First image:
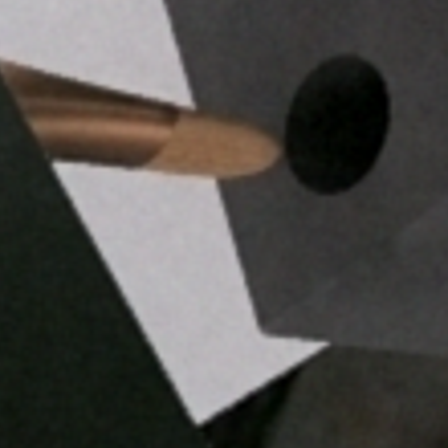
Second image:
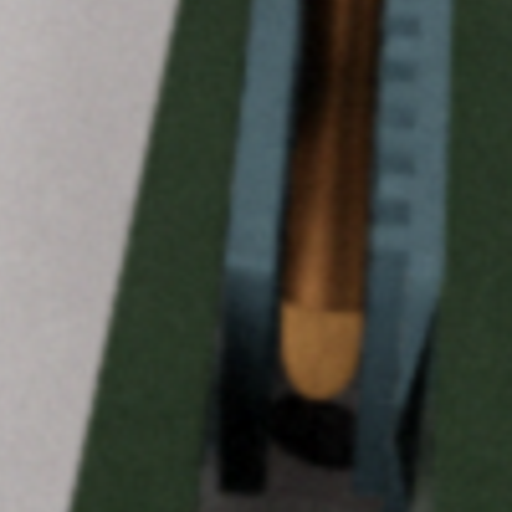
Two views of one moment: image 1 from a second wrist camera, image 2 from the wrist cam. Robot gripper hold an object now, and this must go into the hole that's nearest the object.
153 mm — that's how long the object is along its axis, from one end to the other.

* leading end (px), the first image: (276, 158)
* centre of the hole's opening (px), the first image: (336, 124)
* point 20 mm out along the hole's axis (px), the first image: (96, 75)
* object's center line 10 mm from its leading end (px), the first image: (132, 133)
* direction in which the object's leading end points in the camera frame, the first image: [0.85, 0.18, 0.50]
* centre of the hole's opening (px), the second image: (319, 431)
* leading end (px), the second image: (317, 399)
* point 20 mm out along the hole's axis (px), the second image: (392, 237)
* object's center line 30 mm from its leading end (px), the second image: (346, 46)
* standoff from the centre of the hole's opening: 4.9 mm
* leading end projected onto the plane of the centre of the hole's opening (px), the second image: (300, 445)
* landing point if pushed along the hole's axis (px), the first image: (330, 168)
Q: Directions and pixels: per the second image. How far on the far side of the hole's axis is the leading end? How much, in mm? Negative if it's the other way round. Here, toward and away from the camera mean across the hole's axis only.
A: -2.6
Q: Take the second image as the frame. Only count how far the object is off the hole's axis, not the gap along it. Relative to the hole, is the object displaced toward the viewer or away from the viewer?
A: Toward the viewer
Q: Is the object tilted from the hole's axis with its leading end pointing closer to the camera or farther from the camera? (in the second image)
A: closer
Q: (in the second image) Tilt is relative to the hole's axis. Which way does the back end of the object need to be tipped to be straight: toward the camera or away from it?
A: The back end needs to be tipped toward the camera.
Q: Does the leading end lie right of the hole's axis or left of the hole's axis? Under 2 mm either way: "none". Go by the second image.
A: none
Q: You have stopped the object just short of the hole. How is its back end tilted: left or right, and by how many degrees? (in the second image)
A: Left, 14°
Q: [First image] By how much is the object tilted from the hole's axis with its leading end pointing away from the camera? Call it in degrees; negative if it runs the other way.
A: -15
